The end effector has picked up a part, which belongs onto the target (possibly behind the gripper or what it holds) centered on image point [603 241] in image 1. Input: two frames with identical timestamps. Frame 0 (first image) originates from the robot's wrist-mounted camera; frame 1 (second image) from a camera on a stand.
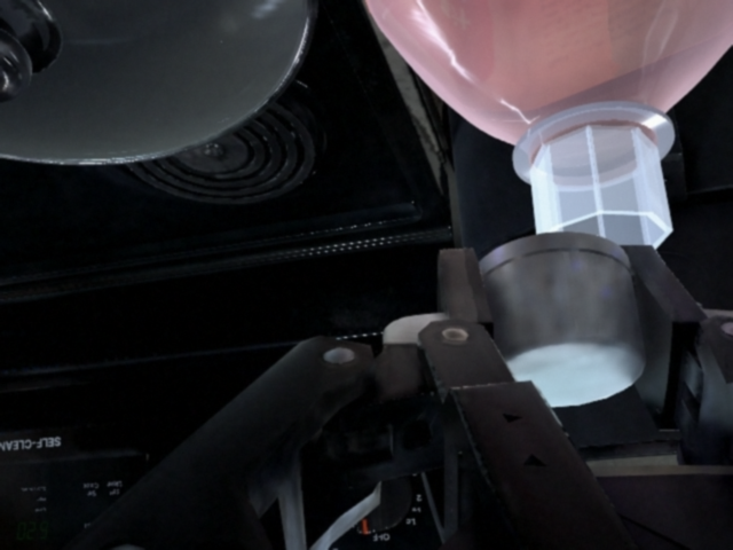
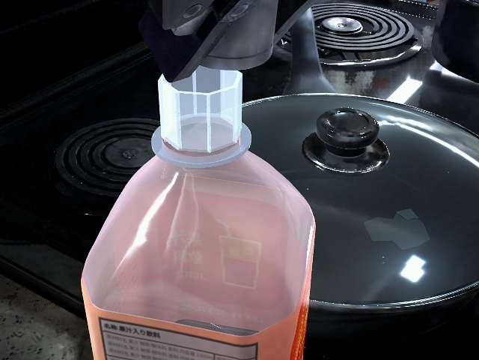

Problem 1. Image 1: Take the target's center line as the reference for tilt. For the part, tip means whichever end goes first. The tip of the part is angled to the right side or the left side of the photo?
It is angled to the left side.
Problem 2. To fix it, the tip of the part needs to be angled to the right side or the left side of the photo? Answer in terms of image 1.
It needs to be angled to the right side.
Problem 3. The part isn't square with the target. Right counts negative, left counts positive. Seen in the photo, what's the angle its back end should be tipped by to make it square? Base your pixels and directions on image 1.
2.0°
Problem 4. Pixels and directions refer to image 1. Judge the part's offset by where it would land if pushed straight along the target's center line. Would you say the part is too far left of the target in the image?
Yes
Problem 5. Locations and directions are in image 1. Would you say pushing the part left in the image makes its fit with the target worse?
Yes
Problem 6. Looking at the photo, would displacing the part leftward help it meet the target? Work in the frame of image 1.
No
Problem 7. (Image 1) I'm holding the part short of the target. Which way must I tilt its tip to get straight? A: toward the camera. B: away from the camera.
A
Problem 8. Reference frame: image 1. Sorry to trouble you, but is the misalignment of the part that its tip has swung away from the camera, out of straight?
Yes
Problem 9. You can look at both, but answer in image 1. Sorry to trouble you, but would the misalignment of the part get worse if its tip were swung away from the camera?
Yes
